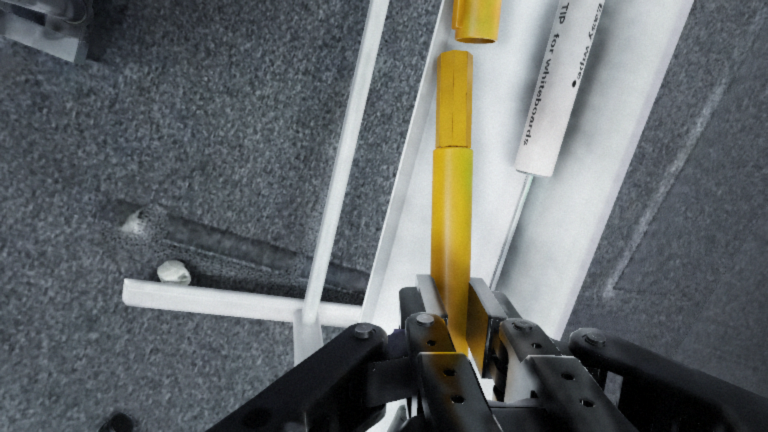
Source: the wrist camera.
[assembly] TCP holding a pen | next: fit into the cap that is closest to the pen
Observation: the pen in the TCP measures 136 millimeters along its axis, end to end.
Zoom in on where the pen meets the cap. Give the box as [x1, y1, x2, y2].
[370, 0, 540, 170]
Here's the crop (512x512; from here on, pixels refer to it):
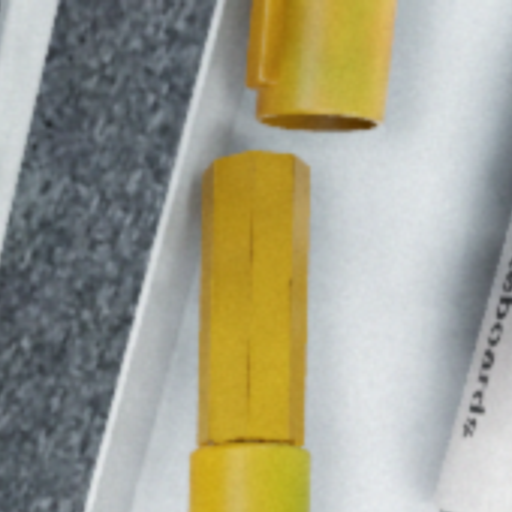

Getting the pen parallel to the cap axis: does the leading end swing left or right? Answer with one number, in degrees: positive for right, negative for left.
5

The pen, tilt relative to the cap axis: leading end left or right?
left

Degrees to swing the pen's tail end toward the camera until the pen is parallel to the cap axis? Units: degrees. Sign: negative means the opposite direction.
-15

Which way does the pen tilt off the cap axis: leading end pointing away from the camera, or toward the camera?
away

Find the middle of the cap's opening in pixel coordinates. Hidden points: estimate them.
(318, 123)

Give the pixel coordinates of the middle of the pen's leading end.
(256, 170)

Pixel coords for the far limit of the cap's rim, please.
(316, 131)

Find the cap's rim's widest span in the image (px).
118 px

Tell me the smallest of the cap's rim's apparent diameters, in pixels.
17 px

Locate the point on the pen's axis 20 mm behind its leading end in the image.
(252, 326)

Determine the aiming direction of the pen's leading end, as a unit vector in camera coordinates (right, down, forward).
[0.02, -1.00, -0.02]

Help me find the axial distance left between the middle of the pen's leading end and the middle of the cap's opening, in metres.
0.0060 m

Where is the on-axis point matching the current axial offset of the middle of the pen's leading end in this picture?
(312, 173)

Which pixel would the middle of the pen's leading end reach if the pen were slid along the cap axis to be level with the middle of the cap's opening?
(261, 120)
